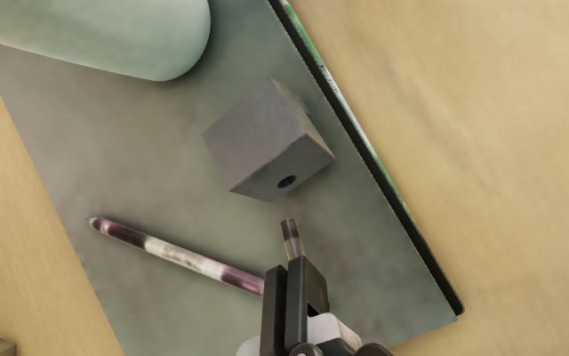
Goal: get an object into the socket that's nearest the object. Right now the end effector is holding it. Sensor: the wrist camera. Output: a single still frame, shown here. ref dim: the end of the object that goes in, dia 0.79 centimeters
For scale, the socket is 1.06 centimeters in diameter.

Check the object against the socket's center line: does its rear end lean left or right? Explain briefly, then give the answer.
Leading end at [287, 220]
10 mm back along its center line: [292, 239]
If it were straight, that would be at [296, 238]
The difference has a component of 4.6 px left
At about 2.13 px/mm, that's 4.6 / 2.13 = 2.2 mm
Its rear end leans asin(2.2 / 10) = 13° that way, so its leading end points right
Answer: Left
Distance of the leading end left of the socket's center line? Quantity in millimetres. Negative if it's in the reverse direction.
9.1
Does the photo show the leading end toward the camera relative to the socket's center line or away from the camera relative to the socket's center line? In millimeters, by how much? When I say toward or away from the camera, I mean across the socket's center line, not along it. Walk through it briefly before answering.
Leading end at [287, 220], socket at [287, 181]
Gap along the axis ≈ 15.2 mm
Pushed straight in, it lands at [273, 194]
Its miss has a component of 4.5 px away from the camera
Scale that way ≈ 0.75 px/mm
Offset = 4.5 / 0.75 = 6.0 mm
Answer: Away, 6.0 mm
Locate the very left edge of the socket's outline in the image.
[277, 187]
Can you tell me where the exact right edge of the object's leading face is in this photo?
[294, 218]
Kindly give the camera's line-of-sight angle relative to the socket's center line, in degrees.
68°
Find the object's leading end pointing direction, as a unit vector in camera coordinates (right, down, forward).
[-0.24, -0.84, 0.48]
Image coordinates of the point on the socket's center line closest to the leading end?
[301, 208]
